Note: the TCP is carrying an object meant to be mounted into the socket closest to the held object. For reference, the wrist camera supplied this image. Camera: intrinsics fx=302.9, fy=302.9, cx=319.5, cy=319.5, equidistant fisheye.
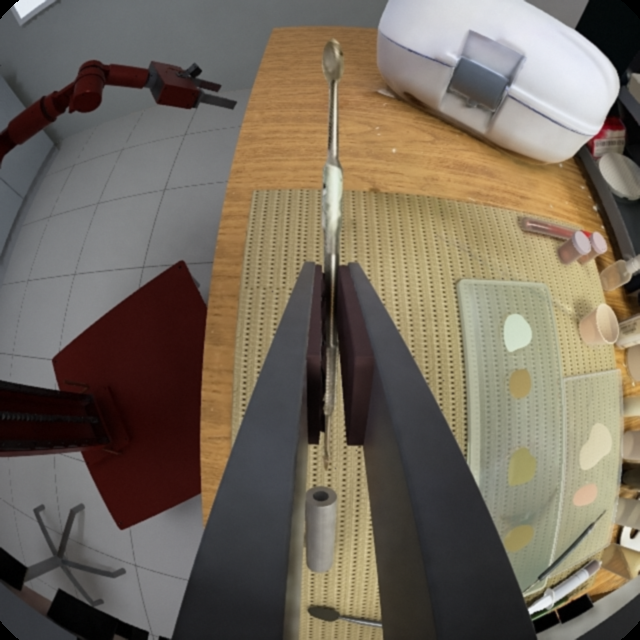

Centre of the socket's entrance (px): (320, 496)
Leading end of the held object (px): (325, 470)
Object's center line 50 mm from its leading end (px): (328, 382)
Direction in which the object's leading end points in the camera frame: [-0.01, 0.93, 0.37]
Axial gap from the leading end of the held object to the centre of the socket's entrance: 20.3 mm
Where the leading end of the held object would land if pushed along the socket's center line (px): (325, 501)

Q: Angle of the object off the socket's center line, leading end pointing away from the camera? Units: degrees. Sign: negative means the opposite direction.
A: 12

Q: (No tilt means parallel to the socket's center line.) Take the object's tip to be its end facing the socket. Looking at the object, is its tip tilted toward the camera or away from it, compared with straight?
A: away

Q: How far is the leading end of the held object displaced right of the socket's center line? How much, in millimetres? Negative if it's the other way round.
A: 2.2

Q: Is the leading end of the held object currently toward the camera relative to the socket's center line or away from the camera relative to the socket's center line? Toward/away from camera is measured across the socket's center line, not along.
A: Toward
